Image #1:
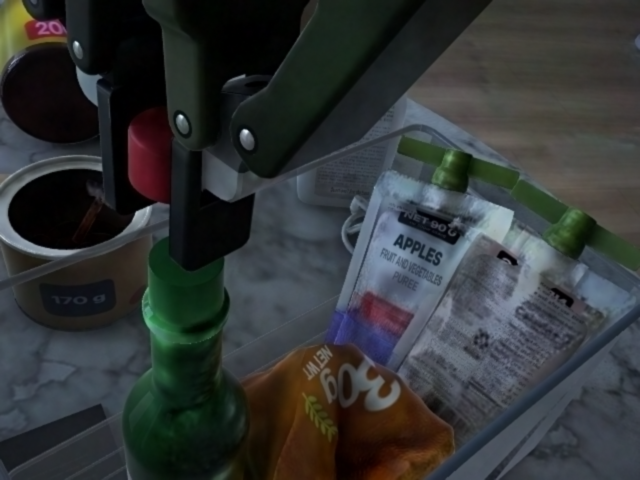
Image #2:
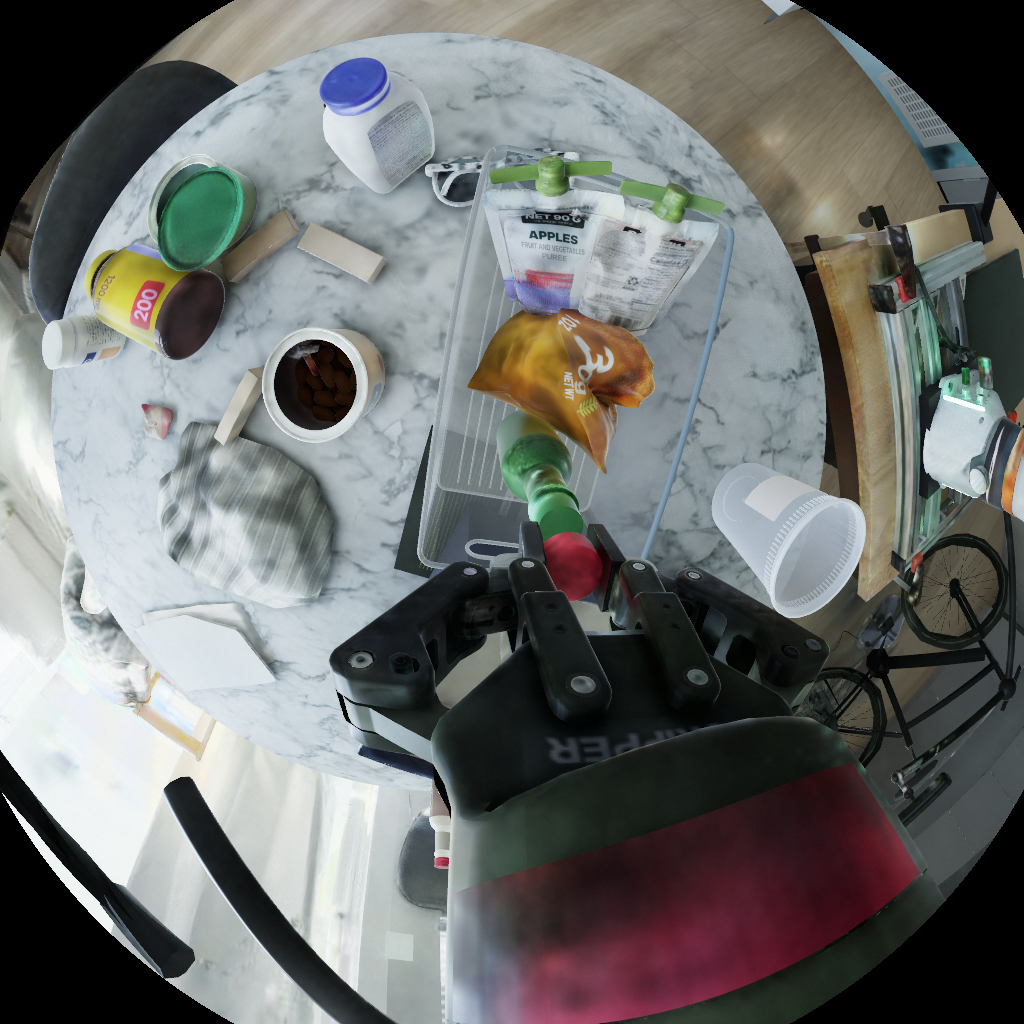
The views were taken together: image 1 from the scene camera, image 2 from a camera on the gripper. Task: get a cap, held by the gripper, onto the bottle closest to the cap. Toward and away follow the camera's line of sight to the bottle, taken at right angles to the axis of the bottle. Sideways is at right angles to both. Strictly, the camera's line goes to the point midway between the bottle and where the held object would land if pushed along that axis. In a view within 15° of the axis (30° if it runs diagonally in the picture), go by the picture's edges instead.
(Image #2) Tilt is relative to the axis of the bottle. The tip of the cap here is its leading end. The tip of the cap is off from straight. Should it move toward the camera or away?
toward
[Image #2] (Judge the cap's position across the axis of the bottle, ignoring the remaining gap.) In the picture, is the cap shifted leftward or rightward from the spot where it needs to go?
It's shifted leftward.
